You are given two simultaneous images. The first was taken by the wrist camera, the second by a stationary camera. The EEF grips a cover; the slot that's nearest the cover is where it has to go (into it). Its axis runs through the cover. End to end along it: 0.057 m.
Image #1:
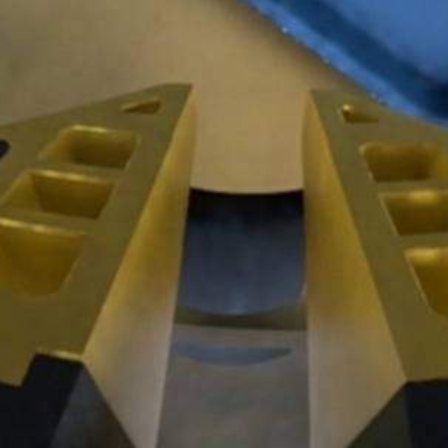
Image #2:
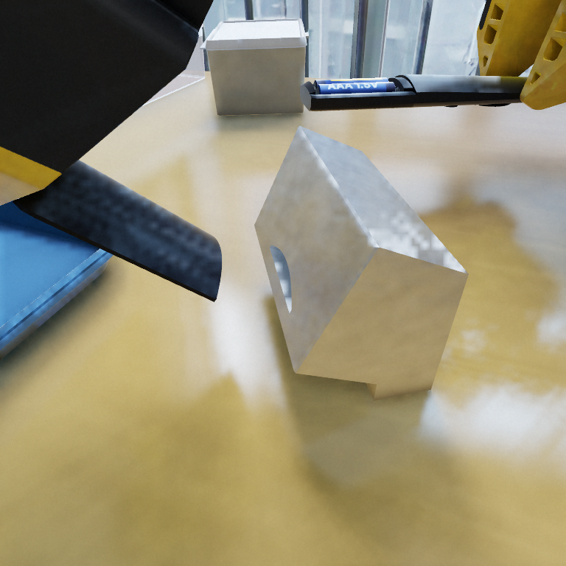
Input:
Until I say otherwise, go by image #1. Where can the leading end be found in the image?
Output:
(225, 303)

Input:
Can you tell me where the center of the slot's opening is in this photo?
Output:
(224, 355)

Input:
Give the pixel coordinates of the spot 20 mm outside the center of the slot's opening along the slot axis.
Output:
(226, 317)

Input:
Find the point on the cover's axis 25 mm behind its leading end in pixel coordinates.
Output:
(228, 265)

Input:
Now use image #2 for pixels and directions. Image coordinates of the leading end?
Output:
(216, 259)

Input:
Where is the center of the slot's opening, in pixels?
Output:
(282, 269)

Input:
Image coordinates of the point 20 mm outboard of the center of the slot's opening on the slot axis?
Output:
(228, 256)

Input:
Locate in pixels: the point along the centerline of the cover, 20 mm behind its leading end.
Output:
(161, 230)

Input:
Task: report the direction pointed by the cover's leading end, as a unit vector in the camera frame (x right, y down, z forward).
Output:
[0.75, 0.41, 0.52]

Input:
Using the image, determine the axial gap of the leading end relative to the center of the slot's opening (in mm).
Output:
23.6

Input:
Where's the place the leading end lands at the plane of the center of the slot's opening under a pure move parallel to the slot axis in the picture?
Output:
(280, 275)

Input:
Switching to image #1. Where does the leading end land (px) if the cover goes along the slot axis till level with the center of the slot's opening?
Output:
(223, 349)

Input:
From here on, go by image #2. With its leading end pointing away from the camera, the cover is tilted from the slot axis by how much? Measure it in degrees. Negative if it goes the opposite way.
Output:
8.2

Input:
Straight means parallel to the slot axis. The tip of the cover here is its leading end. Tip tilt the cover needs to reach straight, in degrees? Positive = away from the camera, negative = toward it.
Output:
-8.2°

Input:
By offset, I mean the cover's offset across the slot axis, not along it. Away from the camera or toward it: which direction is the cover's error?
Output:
Away from the camera.

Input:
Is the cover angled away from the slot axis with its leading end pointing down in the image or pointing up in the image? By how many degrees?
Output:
13.7° down

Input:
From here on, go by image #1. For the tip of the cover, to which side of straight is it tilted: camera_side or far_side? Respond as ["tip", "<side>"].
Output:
["tip", "far_side"]

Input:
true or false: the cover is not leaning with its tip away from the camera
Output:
false
